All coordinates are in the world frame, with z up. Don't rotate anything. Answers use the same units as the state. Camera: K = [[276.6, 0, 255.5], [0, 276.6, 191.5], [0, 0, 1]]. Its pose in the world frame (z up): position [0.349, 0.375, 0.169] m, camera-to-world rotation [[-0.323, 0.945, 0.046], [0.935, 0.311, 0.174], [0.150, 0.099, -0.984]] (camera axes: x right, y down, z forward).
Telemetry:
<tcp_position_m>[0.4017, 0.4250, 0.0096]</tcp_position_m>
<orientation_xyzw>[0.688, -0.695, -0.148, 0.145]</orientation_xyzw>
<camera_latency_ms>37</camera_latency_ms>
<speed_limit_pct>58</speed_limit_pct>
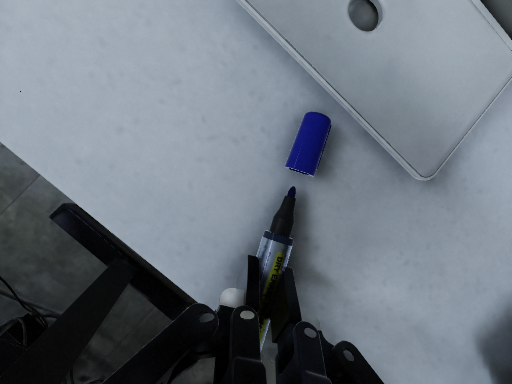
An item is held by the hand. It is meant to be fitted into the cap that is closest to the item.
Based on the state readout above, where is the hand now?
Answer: [0.4017, 0.4250, 0.0096]

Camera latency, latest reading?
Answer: 37 ms

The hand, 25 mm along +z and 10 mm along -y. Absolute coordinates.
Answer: [0.4017, 0.4150, 0.0346]
